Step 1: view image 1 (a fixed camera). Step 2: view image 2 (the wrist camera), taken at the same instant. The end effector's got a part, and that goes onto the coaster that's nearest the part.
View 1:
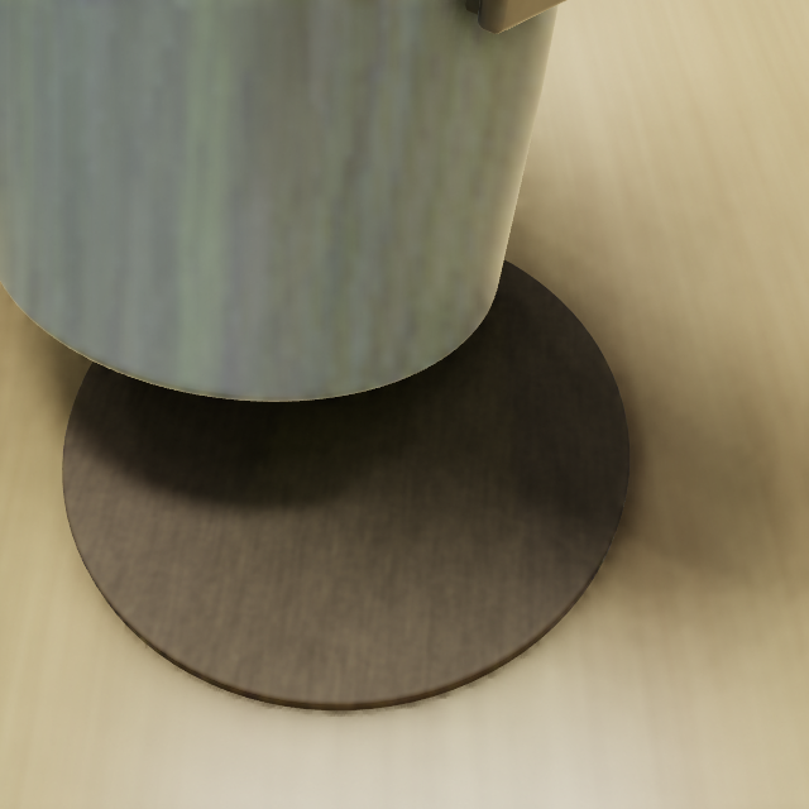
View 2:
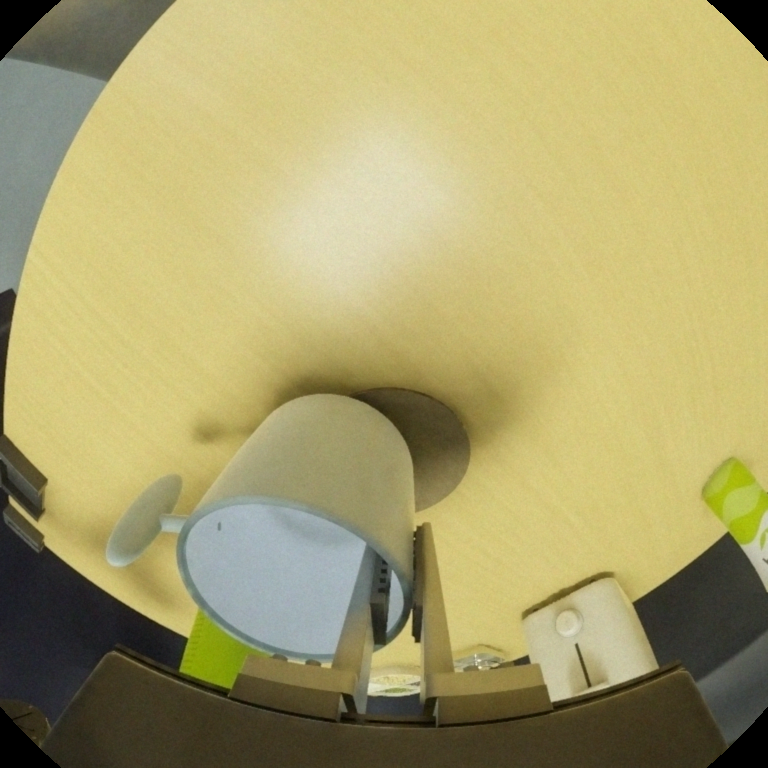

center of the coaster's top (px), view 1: [347, 426]
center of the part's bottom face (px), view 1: [253, 235]
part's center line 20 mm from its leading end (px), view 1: [261, 136]
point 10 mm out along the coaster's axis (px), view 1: [344, 394]
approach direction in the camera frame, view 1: [0.00, 0.56, 0.83]
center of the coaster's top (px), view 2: [387, 463]
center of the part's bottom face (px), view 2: [329, 473]
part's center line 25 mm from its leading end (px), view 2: [321, 496]
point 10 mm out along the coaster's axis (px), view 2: [387, 475]
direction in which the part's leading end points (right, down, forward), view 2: [0.01, -0.21, 0.98]
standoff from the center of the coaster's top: 19 mm
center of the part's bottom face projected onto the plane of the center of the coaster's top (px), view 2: [333, 451]
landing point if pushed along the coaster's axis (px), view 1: [264, 303]

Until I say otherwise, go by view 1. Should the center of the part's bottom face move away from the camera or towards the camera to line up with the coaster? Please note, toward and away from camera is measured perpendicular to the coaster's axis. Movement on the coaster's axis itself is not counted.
towards

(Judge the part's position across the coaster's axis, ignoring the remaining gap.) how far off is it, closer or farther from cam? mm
farther, 31 mm

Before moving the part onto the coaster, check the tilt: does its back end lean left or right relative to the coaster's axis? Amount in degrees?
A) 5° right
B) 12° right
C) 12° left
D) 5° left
B

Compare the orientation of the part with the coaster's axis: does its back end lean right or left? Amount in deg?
12° right

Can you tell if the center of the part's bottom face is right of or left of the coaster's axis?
left

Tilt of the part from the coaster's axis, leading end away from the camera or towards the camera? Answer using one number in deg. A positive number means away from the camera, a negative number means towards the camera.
-11

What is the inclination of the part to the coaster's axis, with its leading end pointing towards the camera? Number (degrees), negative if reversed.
11
